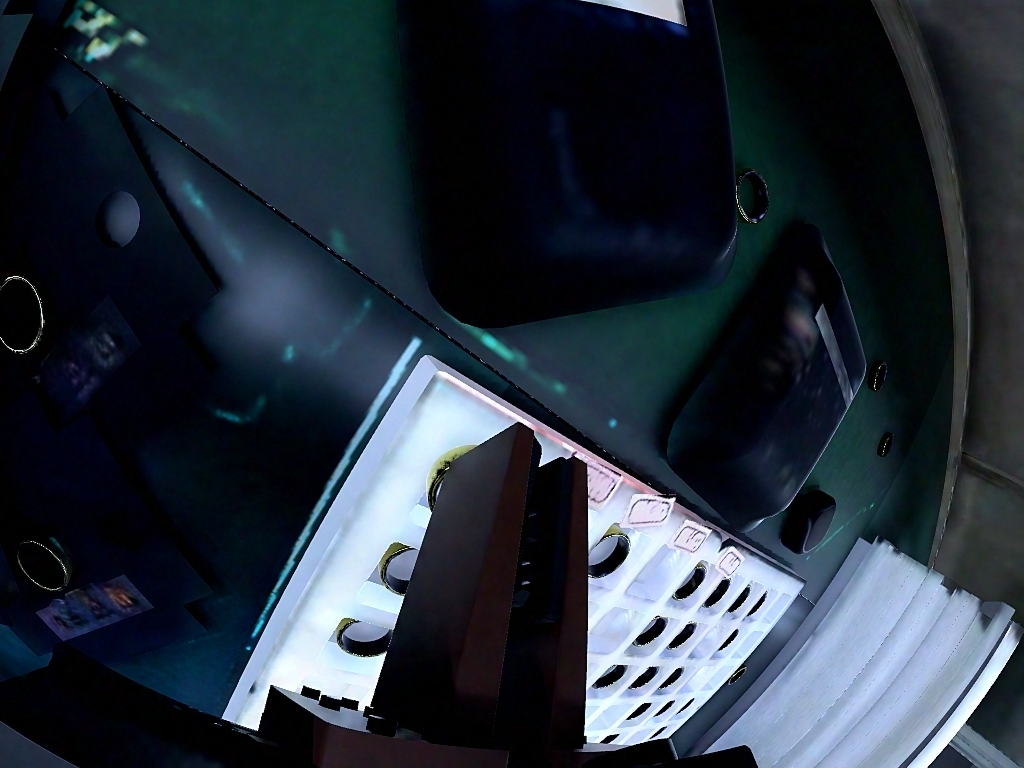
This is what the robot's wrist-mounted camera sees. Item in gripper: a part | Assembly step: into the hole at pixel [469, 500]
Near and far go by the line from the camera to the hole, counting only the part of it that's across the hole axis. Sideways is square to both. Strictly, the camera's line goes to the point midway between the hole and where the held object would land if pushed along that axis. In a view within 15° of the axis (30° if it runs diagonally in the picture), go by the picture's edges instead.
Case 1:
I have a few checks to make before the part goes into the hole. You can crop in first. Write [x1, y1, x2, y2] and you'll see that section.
[270, 280, 570, 580]
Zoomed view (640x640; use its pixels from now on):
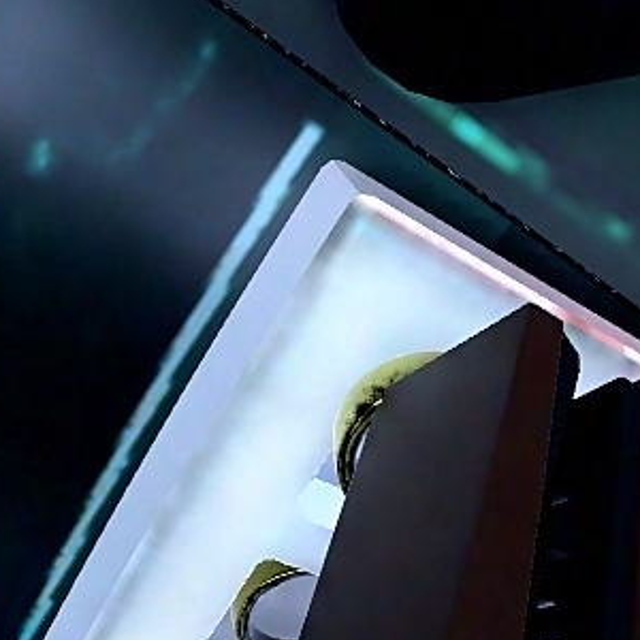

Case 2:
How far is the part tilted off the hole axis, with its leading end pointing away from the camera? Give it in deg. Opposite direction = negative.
-2
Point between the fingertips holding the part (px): (522, 400)

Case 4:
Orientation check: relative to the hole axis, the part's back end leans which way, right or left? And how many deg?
Left, 10 degrees

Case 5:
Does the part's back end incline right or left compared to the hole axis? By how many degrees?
Left, 10 degrees

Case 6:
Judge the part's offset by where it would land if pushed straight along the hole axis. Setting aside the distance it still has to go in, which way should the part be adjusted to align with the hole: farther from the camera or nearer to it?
Farther

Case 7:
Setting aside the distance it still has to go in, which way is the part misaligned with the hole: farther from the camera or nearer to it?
Nearer
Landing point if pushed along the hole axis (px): (405, 395)
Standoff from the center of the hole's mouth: 9 mm
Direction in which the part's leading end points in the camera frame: [-0.23, -0.40, 0.89]
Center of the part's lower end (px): (426, 429)
